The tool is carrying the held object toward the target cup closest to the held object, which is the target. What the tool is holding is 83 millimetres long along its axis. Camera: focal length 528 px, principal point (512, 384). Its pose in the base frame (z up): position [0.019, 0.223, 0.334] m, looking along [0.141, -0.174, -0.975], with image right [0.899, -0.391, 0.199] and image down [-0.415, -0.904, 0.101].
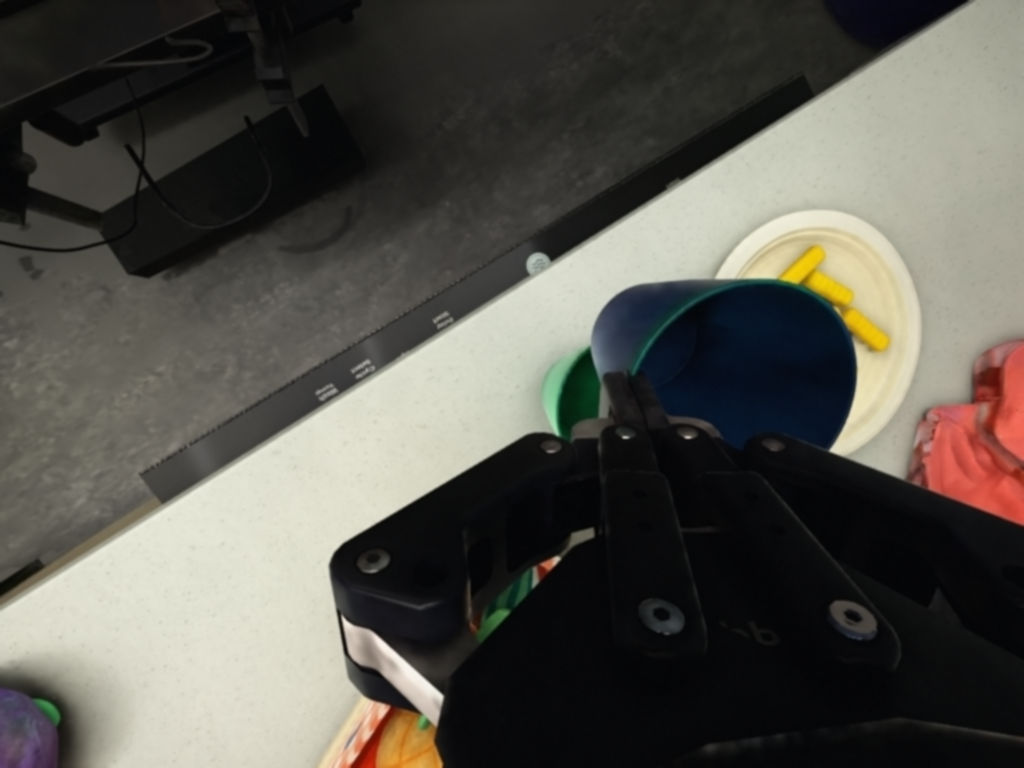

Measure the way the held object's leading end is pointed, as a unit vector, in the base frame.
[0.14, 0.19, -0.97]
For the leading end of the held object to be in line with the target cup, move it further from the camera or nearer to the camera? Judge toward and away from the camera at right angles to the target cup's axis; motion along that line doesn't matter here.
further
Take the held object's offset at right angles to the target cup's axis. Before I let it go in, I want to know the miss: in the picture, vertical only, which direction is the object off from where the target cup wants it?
Up
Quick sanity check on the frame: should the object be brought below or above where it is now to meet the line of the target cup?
Below
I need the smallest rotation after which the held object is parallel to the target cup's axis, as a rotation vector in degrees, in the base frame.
[-11, 8, 0]
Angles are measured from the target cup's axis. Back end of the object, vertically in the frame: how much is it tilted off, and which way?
14°, down
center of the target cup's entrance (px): (630, 409)
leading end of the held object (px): (644, 338)
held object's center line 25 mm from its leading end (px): (666, 353)
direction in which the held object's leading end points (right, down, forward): [-0.14, -0.33, 0.93]
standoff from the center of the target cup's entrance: 22.9 mm
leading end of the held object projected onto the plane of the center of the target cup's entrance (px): (624, 337)
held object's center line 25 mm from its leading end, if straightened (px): (670, 339)
